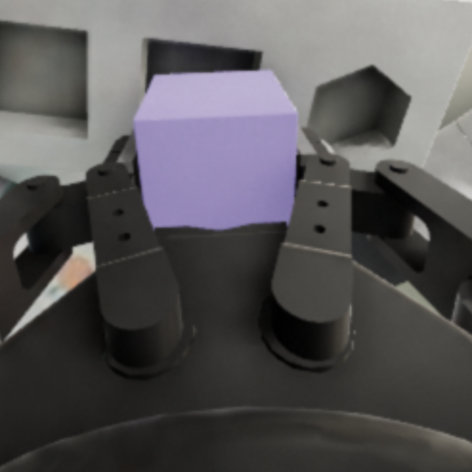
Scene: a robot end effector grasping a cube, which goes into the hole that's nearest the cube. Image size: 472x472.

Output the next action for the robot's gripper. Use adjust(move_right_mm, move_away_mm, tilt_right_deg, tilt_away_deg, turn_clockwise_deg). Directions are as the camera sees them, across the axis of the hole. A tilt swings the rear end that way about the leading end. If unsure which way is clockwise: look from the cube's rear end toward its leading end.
adjust(-8.1, -11.5, 0, 2, 9)
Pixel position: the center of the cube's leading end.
[215, 125]
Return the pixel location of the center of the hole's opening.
[196, 100]
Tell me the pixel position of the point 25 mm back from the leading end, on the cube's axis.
[216, 151]
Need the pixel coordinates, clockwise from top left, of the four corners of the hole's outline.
[142, 37], [263, 51], [244, 155], [136, 144]
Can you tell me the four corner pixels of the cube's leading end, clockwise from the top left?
[154, 74], [271, 69], [269, 171], [164, 176]
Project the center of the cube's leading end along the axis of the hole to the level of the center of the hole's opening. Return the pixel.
[214, 123]
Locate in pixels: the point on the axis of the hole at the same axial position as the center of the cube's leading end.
[196, 102]
